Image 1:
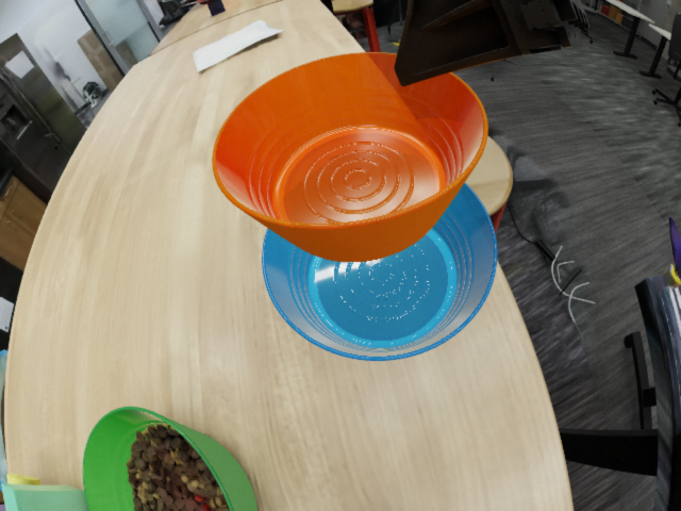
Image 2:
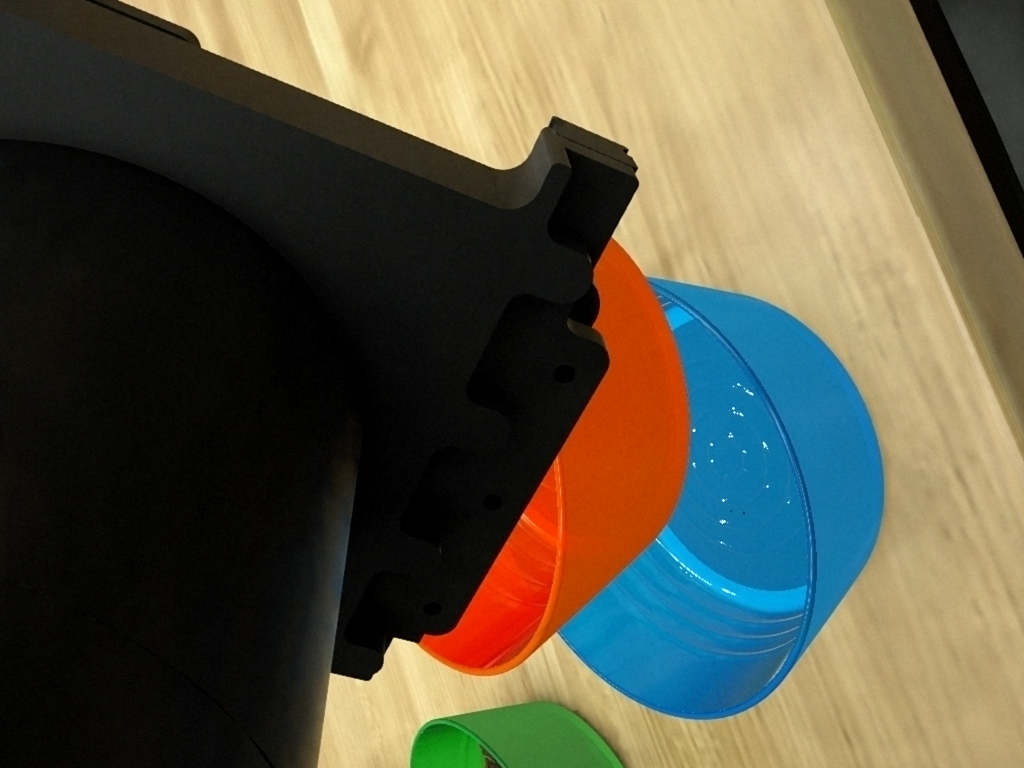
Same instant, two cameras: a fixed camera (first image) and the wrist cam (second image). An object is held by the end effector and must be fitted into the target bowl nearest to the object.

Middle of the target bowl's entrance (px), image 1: [377, 235]
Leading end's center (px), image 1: [358, 183]
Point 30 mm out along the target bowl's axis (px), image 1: [373, 197]
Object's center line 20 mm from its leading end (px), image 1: [352, 156]
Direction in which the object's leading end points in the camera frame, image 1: [0.17, 0.46, 0.87]
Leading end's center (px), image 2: [559, 387]
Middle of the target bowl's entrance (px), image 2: [616, 497]
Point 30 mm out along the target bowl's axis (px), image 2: [527, 531]
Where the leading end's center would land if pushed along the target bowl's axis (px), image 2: [572, 383]
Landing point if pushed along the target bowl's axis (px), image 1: [359, 188]
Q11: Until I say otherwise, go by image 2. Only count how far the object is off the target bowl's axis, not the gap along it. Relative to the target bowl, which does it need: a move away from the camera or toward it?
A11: toward
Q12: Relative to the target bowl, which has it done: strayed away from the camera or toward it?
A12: away
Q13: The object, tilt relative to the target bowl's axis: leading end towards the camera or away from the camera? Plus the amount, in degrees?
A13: 1 deg towards
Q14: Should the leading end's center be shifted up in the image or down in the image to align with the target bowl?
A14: Down
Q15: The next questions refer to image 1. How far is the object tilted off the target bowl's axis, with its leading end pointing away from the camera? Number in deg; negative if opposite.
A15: 1
